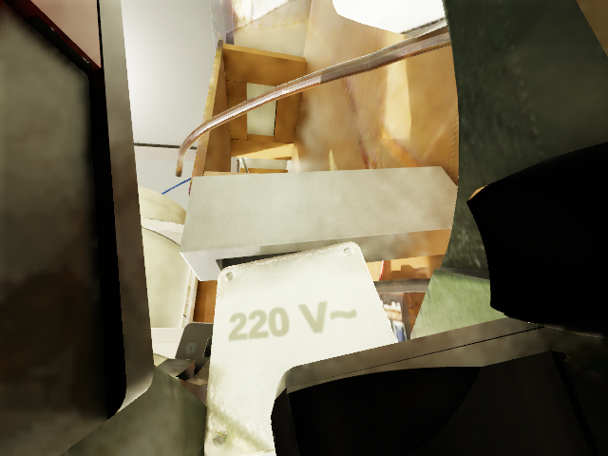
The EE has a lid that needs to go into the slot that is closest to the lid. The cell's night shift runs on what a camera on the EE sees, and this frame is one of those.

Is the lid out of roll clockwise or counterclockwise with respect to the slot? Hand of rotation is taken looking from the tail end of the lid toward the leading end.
Counterclockwise

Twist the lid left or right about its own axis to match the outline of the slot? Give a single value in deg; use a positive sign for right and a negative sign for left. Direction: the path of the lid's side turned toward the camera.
+11.3

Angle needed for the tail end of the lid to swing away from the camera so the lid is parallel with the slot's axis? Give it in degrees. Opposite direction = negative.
+4.7

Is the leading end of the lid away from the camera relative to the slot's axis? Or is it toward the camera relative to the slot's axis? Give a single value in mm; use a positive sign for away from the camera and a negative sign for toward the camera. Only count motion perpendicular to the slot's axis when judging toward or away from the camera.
-2

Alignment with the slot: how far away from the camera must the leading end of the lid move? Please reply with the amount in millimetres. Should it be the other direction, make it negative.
+2
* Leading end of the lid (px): (289, 260)
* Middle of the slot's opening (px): (290, 259)
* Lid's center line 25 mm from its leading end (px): (295, 300)
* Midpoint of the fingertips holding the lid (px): (305, 379)
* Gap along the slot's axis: 1 mm
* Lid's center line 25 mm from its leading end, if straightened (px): (295, 302)
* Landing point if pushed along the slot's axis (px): (289, 258)
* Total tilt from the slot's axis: 4.7 deg
